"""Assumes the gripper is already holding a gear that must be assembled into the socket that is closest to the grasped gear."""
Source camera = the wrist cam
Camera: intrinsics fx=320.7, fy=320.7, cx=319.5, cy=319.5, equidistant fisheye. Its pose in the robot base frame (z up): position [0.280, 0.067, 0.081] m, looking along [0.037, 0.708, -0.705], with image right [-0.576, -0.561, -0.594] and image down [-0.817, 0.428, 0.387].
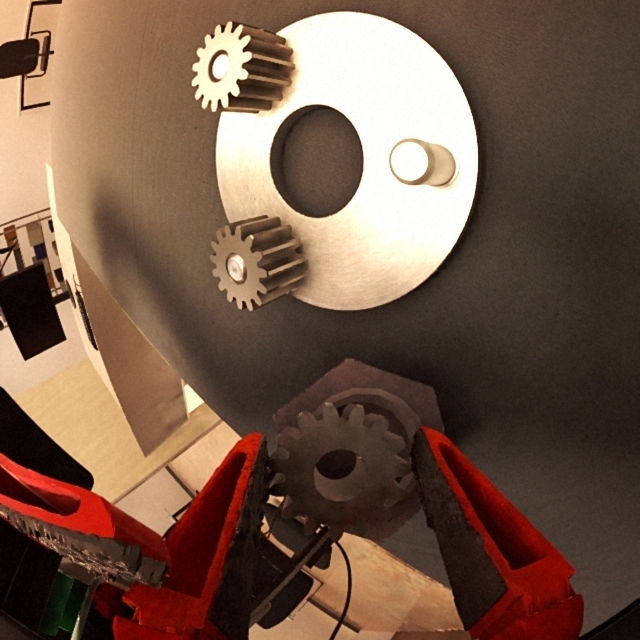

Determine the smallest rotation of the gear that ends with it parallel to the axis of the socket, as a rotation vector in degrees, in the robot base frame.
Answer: [7, 7, 8]
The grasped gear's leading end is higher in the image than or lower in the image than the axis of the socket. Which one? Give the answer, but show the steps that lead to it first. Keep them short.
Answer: Leading end at (335, 459), socket at (365, 448)
Gap along the axis ≈ 5.1 mm
Pushed straight in, it lands at (335, 460)
Its miss has a component of 10.4 px down in the image
Scale that way ≈ 2.58 px/mm
Offset = 10.4 / 2.58 = 4.0 mm
So: Lower
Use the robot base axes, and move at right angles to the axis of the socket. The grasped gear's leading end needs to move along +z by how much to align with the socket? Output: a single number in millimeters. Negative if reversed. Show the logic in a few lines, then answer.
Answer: Move right ≈ 11.5 mm, along [-0.57, -0.57, -0.59]
Move down in the image ≈ -4.0 mm, along [-0.75, 0.06, 0.66]
z: 11.5 × -0.59 + -4.0 × 0.66 = -9.4 mm
So: -9.4
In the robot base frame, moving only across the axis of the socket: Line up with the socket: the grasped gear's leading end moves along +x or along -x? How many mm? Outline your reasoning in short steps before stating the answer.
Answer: Move right ≈ 11.5 mm, along [-0.57, -0.57, -0.59]
Move down in the image ≈ -4.0 mm, along [-0.75, 0.06, 0.66]
x: 11.5 × -0.57 + -4.0 × -0.75 = -3.6 mm
So: -x, 3.6 mm
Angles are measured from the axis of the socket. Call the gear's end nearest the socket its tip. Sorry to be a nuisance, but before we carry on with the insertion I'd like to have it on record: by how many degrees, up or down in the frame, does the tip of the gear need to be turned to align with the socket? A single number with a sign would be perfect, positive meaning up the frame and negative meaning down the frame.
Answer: -13°
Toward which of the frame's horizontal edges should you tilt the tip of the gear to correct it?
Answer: Toward the bottom edge
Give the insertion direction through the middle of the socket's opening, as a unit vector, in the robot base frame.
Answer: [-0.34, 0.82, -0.46]
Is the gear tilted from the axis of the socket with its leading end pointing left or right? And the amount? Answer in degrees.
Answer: Left, 1°
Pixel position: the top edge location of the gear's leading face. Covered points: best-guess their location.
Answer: (335, 401)
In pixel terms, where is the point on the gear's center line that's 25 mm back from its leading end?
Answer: (340, 475)
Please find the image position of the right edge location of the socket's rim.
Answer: (421, 445)
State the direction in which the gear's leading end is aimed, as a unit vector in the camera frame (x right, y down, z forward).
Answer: [-0.01, 0.25, 0.97]
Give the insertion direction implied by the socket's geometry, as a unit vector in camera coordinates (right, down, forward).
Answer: [0.01, 0.45, 0.89]
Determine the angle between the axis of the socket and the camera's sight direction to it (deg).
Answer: 8°
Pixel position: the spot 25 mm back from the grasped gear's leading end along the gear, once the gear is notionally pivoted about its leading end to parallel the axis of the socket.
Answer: (338, 456)
